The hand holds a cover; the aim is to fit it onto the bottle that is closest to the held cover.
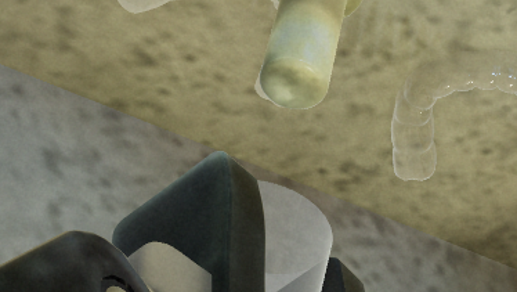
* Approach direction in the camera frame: [0.16, -0.74, 0.66]
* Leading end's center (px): [261, 228]
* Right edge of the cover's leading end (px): [331, 246]
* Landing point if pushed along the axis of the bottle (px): [299, 69]
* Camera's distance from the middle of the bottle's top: 19.3 cm
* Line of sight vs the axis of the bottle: 43°
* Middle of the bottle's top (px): [292, 86]
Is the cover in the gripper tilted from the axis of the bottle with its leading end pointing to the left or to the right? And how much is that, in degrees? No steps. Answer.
Right, 1°
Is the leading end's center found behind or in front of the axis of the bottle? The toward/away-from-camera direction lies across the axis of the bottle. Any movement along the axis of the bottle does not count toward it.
In front
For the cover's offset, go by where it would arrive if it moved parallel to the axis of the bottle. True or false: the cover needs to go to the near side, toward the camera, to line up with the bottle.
False
